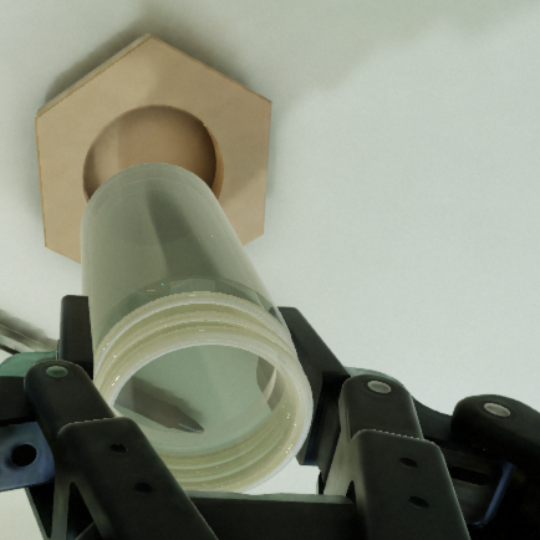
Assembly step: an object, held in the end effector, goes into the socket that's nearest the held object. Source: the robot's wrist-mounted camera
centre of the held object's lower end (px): (149, 229)
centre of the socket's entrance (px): (152, 178)
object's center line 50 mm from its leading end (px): (168, 296)
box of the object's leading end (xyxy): [81, 161, 218, 290]
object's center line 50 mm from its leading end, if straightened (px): (166, 282)
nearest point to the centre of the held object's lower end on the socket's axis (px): (161, 197)
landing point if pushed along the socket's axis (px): (142, 206)

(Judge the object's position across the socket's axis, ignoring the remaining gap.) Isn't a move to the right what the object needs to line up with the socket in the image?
Yes

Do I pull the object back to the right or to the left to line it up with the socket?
right

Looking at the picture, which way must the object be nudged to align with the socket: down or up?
Up

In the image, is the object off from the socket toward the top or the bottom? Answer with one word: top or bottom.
bottom

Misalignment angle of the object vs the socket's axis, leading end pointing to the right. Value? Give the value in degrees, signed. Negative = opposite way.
-1

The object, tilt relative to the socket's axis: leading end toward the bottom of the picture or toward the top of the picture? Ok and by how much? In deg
up, 5°

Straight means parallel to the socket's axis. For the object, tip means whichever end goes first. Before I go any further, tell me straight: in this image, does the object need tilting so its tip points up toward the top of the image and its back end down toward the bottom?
No
